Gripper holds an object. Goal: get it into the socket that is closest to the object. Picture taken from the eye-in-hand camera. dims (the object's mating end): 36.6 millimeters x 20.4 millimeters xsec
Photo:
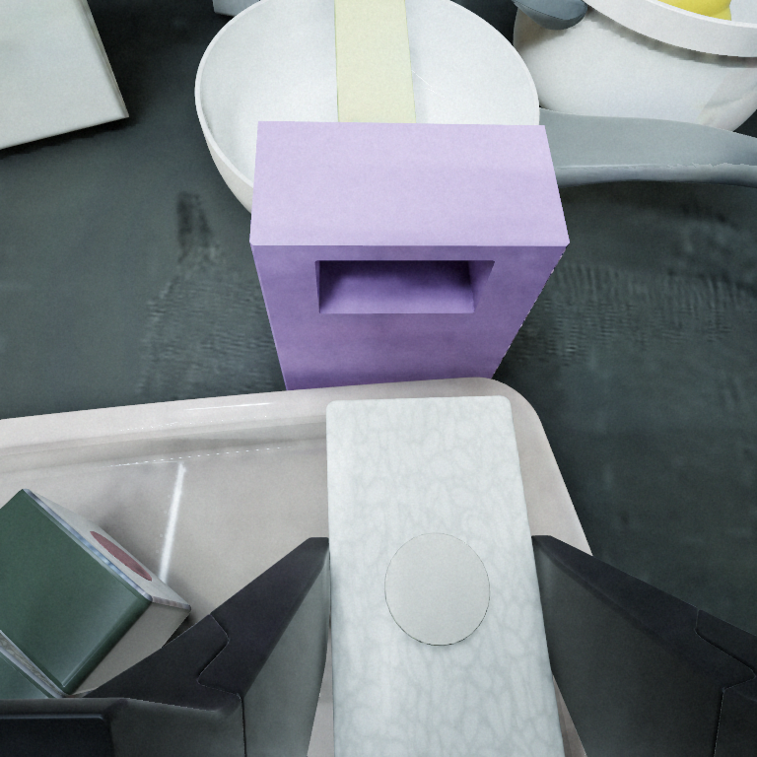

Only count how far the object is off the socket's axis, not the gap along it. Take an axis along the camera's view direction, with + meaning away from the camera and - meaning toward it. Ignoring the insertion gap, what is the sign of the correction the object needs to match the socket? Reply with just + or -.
-
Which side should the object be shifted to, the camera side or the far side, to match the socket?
The camera side, 6.3 mm.
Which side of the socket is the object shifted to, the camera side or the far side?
The far side, 6.3 mm.
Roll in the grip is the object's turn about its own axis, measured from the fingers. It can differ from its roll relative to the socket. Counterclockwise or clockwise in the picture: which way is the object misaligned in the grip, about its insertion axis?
clockwise
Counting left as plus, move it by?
0.7 mm
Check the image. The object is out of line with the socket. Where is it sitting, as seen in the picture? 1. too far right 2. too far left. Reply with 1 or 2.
1
